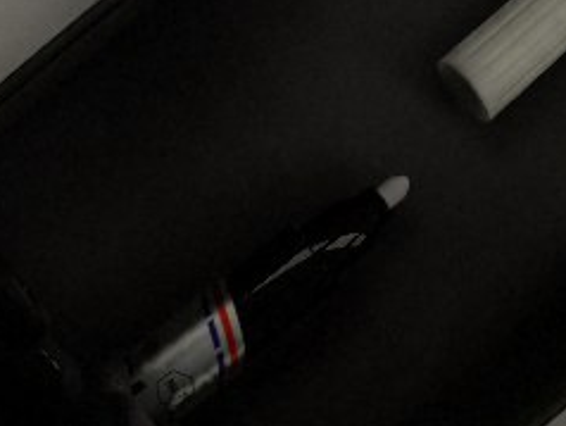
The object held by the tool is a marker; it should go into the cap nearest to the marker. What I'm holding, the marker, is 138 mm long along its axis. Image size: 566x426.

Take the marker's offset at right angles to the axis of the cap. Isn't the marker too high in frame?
No
